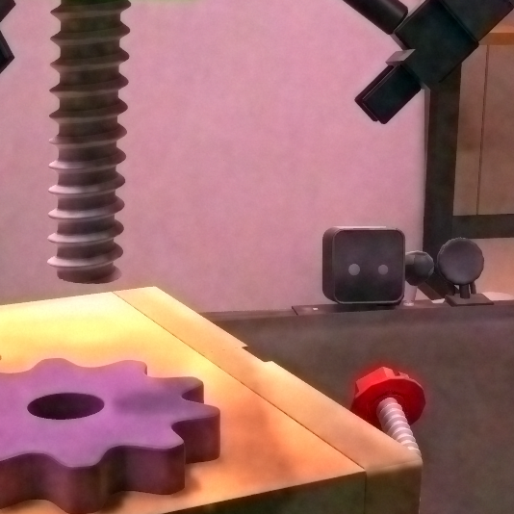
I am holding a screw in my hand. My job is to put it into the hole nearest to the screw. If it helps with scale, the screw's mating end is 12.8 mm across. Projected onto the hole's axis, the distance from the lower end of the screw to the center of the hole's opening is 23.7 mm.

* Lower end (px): [88, 276]
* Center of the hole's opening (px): [65, 405]
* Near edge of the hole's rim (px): [66, 419]
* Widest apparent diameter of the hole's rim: 77 px
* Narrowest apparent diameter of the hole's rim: 26 px
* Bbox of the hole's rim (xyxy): [27, 392, 104, 419]
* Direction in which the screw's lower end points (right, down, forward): [-0.08, 0.94, 0.33]
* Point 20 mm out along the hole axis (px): [60, 295]
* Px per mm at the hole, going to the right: 5.8
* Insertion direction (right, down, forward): [-0.01, 0.94, 0.35]
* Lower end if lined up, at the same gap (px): [59, 274]
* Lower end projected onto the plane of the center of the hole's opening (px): [94, 407]
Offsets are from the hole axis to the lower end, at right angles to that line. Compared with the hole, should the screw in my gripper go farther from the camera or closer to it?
It should go farther from the camera.
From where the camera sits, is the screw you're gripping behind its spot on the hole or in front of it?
In front
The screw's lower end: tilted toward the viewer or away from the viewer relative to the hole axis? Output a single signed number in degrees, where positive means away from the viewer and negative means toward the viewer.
-0.6
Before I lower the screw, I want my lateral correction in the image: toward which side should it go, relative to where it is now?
The left.
